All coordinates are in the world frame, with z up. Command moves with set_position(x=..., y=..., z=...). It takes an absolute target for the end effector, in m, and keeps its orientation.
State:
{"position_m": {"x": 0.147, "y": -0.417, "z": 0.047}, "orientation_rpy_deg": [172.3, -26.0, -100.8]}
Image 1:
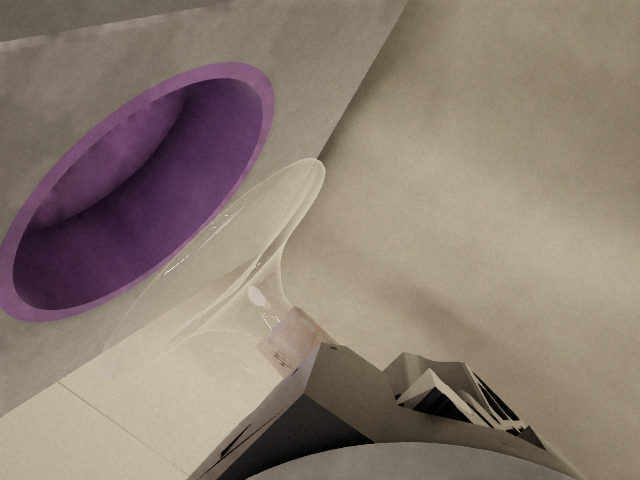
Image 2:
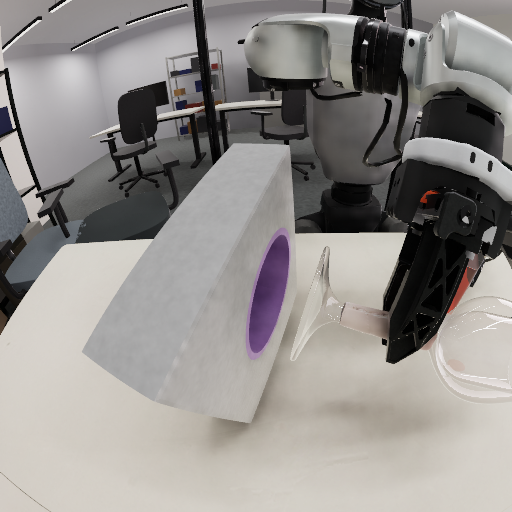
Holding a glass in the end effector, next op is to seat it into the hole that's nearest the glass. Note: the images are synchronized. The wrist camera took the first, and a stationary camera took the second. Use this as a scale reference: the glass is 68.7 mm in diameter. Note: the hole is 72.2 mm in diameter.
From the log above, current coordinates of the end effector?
{"x": 0.147, "y": -0.417, "z": 0.047}
